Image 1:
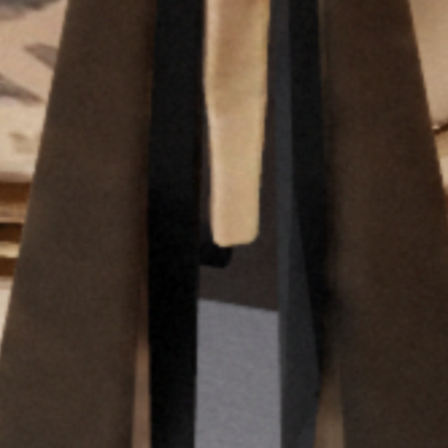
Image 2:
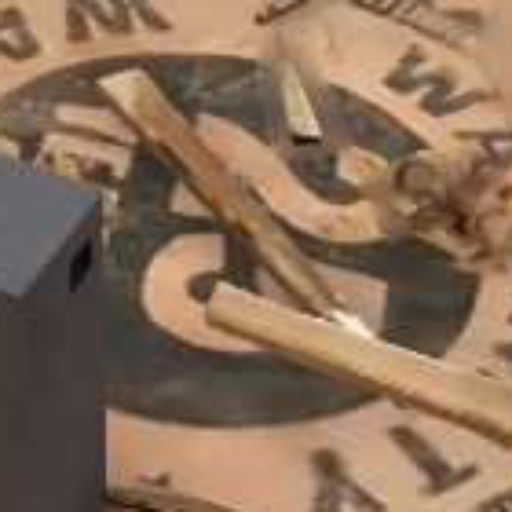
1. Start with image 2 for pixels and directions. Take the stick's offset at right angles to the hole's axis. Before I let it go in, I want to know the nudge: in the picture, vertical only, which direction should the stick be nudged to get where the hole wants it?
Down
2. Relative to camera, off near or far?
Near
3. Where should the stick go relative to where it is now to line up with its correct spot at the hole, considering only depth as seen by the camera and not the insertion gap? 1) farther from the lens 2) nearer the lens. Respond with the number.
1
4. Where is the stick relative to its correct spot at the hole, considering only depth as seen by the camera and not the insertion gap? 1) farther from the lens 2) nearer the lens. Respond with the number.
2
